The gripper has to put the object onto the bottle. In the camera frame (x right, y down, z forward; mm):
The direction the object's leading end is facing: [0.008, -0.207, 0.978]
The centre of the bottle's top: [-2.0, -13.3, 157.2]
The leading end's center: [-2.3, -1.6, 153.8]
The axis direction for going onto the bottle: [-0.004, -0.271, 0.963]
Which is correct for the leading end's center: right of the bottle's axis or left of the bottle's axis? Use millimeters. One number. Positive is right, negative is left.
0

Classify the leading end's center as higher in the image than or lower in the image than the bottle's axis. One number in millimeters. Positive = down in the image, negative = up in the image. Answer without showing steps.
10

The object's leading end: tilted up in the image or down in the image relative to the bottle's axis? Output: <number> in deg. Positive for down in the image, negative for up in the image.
3.8

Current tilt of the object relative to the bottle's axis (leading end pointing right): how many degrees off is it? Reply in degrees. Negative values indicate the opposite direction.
0.7
